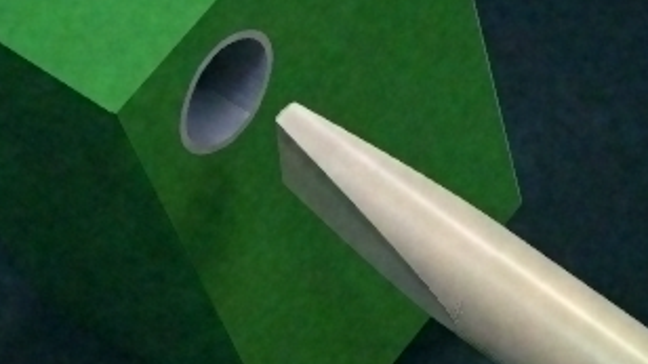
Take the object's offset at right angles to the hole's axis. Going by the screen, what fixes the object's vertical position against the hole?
Bring it higher
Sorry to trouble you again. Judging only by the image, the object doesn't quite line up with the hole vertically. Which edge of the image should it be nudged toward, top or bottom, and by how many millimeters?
Top, 1 mm
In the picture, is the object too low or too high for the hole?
It's too low in the picture.
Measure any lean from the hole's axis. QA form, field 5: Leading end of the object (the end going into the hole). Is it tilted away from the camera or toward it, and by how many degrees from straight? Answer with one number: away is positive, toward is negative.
-3.7°
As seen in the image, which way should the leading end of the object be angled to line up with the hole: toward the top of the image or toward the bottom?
bottom
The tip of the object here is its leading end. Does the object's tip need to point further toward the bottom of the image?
Yes
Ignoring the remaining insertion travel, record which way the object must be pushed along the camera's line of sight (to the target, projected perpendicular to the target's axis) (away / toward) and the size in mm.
Toward, 5 mm
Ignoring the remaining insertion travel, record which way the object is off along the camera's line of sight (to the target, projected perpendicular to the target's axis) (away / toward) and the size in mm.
Away, 5 mm
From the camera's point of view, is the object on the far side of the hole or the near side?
The far side
